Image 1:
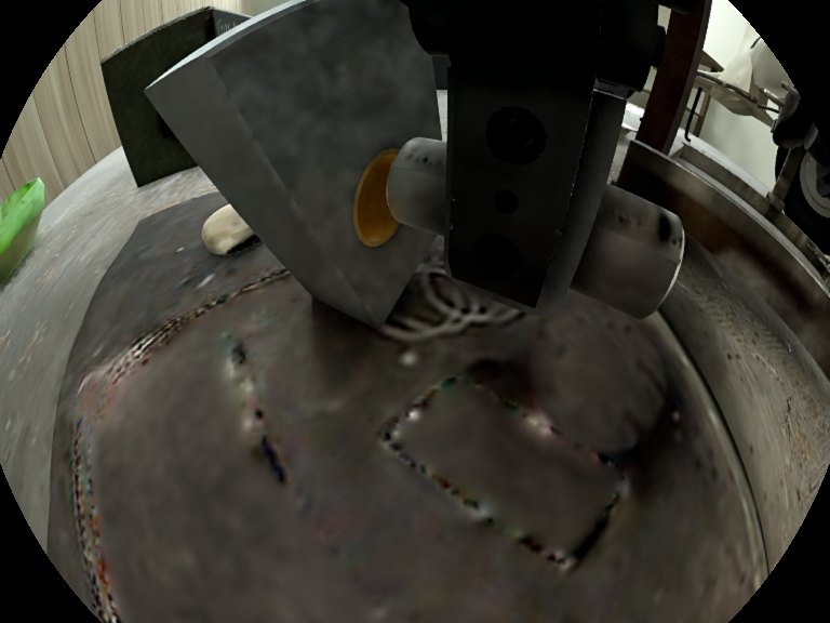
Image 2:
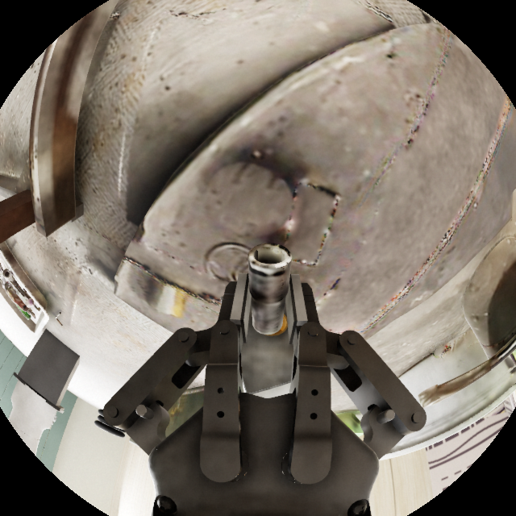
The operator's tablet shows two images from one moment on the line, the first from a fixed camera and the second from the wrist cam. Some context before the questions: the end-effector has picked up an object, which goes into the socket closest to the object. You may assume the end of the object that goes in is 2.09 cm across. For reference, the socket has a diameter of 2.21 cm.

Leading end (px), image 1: [408, 179]
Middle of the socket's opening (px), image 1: [386, 198]
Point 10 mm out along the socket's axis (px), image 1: [422, 208]
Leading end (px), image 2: [267, 323]
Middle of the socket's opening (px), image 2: [271, 322]
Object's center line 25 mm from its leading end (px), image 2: [268, 298]
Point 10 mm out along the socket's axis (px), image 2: [272, 313]
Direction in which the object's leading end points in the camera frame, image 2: [0.01, 0.82, 0.57]
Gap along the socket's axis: 4.6 mm
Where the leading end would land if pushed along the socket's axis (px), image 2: [267, 327]
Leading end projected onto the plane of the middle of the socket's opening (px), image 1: [392, 175]
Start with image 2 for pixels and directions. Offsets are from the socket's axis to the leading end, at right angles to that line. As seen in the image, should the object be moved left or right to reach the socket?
Right
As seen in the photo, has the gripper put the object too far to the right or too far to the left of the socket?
It has put it too far to the left.
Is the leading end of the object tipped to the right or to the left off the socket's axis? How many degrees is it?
Left, 0.6°
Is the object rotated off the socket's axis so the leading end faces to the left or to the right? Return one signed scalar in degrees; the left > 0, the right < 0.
+0.6
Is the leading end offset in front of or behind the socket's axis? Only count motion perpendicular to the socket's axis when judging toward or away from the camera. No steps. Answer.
In front
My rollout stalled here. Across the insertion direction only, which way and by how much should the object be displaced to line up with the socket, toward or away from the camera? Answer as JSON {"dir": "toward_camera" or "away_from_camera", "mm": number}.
{"dir": "away_from_camera", "mm": 5.0}
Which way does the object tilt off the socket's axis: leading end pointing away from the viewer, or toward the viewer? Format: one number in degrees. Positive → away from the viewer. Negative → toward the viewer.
+1.1
